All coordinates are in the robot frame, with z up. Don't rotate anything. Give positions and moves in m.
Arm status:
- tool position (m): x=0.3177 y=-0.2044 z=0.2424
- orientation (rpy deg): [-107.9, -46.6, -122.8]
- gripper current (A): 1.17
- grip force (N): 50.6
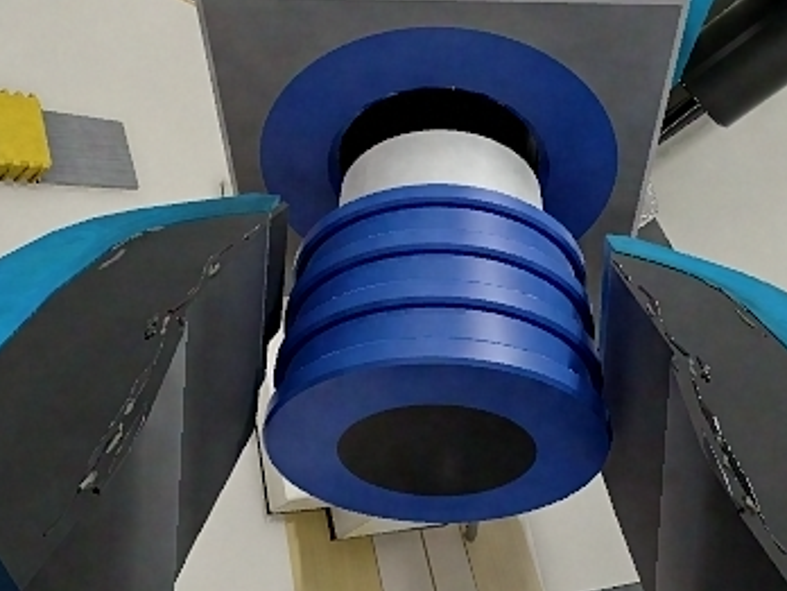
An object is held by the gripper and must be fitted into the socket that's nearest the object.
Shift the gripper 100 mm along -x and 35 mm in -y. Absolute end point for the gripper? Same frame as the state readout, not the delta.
x=0.2177 y=-0.2394 z=0.2424
